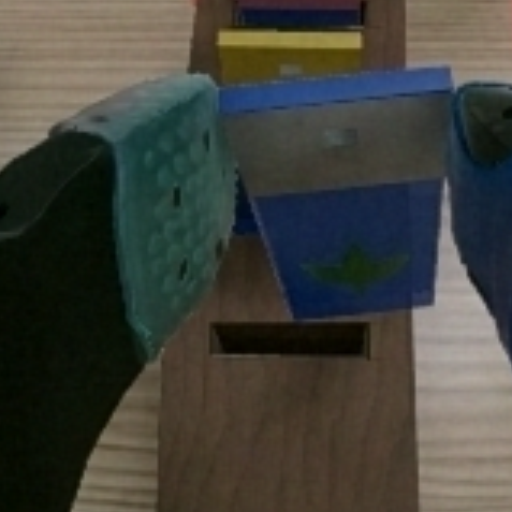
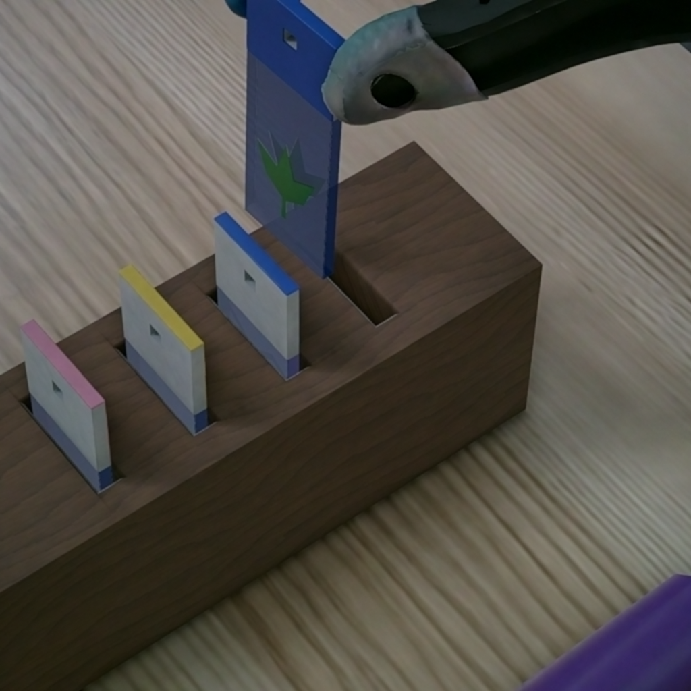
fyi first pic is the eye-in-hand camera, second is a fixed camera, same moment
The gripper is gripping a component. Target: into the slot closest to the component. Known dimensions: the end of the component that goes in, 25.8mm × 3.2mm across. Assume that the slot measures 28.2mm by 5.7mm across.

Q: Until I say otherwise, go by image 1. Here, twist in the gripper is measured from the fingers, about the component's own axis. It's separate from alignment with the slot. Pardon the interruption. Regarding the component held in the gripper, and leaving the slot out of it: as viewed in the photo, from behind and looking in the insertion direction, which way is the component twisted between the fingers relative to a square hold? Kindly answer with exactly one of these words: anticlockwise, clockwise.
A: anticlockwise

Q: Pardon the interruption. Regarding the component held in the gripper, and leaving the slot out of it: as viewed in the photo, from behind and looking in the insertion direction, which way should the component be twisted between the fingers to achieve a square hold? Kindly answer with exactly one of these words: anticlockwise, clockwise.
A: clockwise

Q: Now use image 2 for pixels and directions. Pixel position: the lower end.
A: (288, 241)

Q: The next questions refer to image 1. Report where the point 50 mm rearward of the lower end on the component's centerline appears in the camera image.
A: (347, 188)

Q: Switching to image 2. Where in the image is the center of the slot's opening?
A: (346, 277)

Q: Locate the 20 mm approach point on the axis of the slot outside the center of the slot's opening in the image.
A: (347, 217)

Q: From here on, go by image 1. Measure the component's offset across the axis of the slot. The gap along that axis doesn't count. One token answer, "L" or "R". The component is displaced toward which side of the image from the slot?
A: R

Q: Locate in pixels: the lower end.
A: (362, 306)

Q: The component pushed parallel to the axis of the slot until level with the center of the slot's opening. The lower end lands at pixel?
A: (362, 311)

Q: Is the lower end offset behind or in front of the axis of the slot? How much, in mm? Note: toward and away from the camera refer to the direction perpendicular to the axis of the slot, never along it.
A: Behind, 4.6 mm

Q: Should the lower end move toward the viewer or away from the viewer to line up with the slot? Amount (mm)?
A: Toward, 4.6 mm

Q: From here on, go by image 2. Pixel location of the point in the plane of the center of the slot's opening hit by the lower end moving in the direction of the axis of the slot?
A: (288, 250)

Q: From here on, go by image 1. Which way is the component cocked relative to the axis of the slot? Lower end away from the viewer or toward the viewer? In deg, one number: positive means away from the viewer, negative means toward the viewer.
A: -1

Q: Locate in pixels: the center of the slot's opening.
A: (287, 340)

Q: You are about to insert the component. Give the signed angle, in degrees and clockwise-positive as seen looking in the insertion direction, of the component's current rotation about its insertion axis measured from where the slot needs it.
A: -6°

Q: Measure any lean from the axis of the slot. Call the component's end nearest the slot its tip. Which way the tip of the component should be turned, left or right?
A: It should be turned to the left.

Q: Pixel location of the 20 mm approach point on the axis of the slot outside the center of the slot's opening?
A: (280, 307)

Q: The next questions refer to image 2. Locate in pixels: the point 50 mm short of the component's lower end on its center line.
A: (293, 93)
